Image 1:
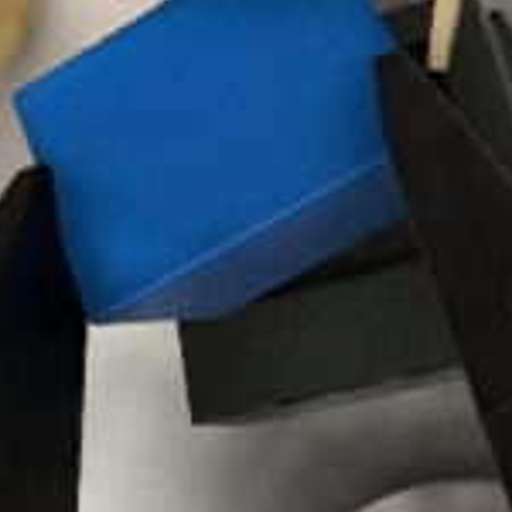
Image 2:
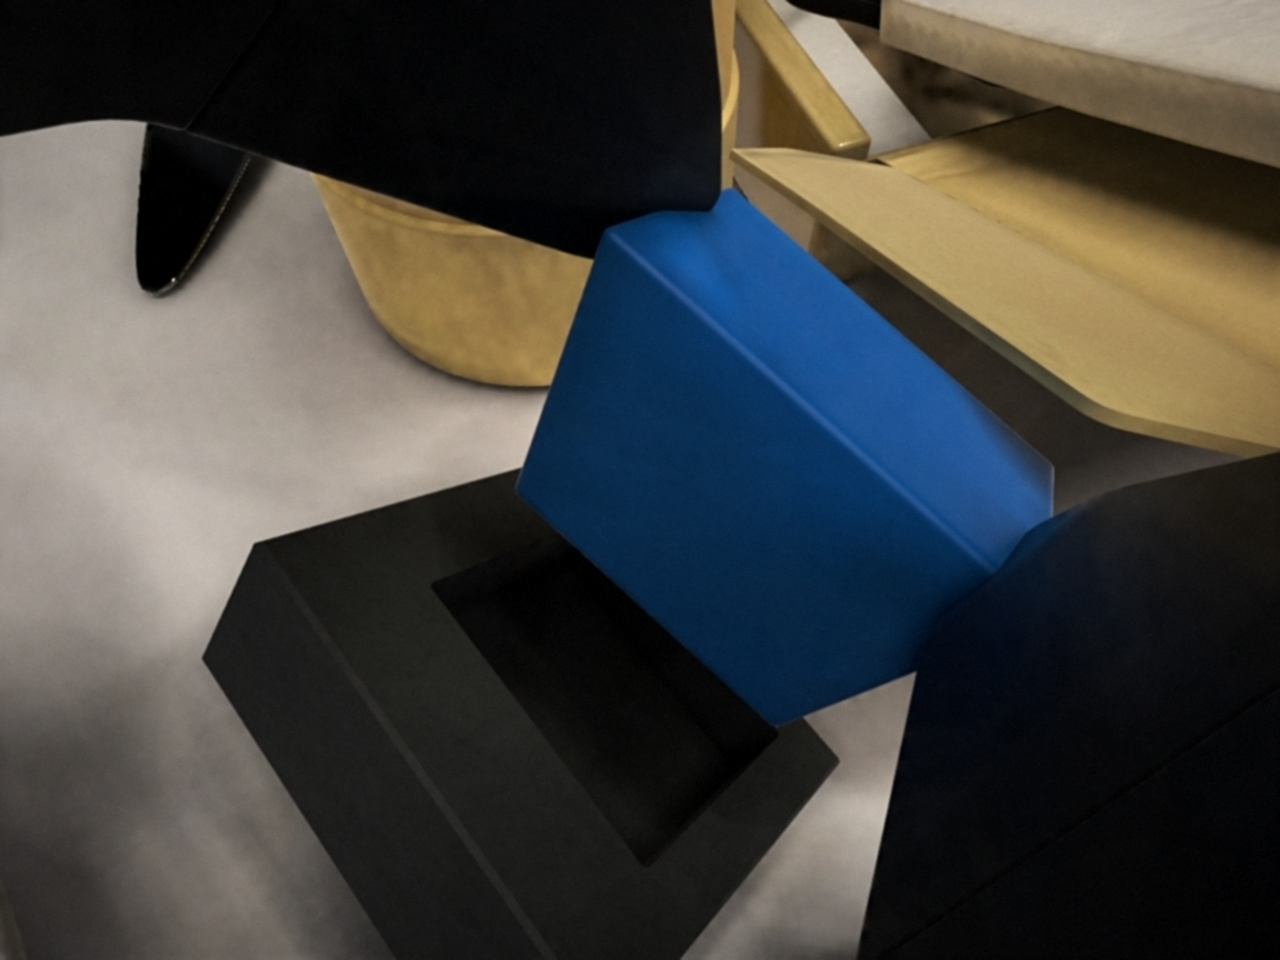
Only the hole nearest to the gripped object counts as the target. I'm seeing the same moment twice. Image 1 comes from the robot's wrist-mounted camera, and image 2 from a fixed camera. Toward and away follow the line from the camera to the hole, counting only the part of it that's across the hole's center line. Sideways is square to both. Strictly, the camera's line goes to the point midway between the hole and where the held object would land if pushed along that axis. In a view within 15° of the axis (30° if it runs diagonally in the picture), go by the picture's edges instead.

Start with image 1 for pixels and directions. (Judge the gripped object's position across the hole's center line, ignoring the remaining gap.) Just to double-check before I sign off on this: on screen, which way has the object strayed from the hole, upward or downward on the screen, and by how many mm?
Downward, 2.3 mm
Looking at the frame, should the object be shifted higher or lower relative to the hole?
Higher
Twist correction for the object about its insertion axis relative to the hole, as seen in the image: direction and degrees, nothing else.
clockwise 13.9°
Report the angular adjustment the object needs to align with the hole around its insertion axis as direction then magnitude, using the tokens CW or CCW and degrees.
CW 13.9
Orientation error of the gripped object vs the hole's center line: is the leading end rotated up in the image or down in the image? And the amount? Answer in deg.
0.9 deg up
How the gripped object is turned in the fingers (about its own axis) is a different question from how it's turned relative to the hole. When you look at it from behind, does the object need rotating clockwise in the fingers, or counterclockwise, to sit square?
clockwise
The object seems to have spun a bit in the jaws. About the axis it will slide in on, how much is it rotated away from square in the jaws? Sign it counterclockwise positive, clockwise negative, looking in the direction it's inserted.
12.7°
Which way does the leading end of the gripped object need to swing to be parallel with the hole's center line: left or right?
Right
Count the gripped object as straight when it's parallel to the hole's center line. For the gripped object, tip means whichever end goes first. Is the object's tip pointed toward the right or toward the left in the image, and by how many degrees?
Toward the left, 1.9°
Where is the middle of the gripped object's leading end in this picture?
[277, 154]
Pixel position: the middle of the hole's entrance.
[340, 169]
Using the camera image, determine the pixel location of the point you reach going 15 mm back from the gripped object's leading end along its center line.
[243, 132]
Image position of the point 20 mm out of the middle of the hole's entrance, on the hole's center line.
[301, 143]
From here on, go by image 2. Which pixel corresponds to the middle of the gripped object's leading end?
[698, 538]
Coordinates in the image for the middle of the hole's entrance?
[616, 664]
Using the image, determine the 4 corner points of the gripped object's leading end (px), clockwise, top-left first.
[507, 490], [640, 392], [846, 575], [775, 734]
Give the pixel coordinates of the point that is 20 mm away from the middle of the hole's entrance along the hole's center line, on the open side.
[701, 573]
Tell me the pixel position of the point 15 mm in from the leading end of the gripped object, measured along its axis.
[777, 454]
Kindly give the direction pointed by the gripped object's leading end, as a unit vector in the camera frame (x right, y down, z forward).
[-0.53, 0.64, 0.56]
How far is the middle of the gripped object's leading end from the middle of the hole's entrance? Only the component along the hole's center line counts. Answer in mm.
24.3 mm
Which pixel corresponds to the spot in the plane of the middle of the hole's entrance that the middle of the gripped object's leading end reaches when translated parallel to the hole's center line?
[595, 653]
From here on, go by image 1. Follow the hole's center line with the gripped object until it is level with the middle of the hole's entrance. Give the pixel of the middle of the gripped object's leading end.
[327, 185]
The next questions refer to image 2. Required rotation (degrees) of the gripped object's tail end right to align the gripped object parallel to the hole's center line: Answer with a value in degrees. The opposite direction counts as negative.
-1.4
